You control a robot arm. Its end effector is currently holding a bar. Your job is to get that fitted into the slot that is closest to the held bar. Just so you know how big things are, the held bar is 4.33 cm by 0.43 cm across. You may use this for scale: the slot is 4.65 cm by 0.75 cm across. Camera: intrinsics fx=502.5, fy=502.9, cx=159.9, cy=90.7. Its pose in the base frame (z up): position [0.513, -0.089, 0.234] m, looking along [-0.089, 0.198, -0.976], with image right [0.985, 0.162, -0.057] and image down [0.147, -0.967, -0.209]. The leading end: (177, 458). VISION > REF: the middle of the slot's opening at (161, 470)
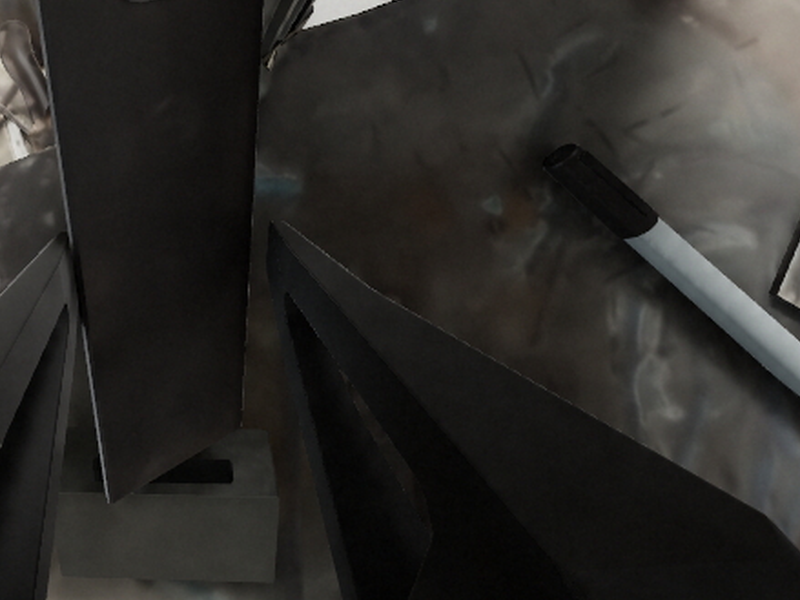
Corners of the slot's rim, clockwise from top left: (93, 457), (231, 459), (234, 484), (89, 481)
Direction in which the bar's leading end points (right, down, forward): [0.03, 0.90, 0.44]
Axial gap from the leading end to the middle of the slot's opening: 23.4 mm
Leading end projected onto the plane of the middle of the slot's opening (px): (179, 509)
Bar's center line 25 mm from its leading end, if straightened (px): (174, 395)
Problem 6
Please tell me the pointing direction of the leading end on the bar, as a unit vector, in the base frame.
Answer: [0.12, -0.77, -0.62]
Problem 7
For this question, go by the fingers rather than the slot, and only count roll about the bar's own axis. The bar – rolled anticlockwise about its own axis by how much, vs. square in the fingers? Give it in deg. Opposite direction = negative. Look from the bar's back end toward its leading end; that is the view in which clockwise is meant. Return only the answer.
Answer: 25
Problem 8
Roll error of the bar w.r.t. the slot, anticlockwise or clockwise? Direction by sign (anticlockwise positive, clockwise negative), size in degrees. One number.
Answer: 29
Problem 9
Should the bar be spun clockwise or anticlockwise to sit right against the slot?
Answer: clockwise
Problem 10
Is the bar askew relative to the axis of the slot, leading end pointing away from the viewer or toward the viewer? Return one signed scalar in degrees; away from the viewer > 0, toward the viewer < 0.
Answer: 6
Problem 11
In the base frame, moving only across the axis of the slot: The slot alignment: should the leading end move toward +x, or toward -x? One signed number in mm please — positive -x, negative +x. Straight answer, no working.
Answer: 6.8
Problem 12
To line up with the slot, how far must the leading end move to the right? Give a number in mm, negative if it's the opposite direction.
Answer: -4.9
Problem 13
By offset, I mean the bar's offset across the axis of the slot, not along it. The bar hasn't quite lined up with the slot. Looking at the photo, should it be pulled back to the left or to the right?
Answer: It should be pulled back to the left.
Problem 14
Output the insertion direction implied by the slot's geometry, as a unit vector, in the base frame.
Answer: [0.15, -0.83, -0.54]
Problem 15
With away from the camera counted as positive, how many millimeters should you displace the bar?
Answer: 11.8 mm
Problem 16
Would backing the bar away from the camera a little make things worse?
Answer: No
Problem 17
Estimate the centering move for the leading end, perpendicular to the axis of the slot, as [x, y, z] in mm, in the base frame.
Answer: [-6.8, 5.0, -9.5]
